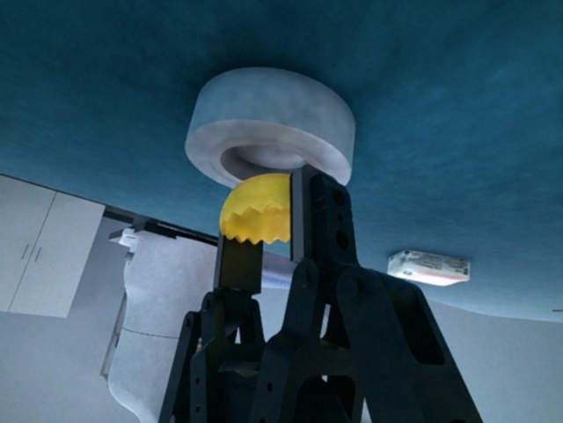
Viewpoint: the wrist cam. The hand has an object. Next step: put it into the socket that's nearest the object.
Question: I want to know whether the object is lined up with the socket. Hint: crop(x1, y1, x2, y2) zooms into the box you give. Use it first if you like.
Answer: crop(150, 50, 390, 290)
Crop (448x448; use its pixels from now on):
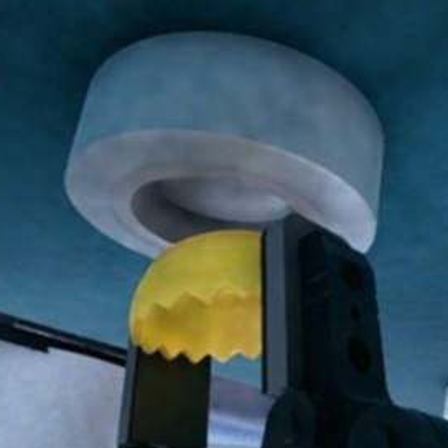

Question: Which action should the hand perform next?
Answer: Tilt the object's back end 13.6° left and 5.4° farther from the camera, pivoting on its leading end. Shift the object 3.2 mm left and 6.0 mm farther from the camera. Then guide it straight in.
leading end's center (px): (226, 255)
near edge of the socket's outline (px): (226, 179)
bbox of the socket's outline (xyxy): [130, 176, 308, 259]
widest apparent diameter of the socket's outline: 181 px
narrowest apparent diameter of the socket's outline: 77 px
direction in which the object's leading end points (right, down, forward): [-0.09, -0.92, 0.37]
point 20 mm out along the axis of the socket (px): (206, 295)
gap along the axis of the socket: 11.0 mm
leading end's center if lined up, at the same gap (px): (212, 262)
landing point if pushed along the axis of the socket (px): (233, 216)
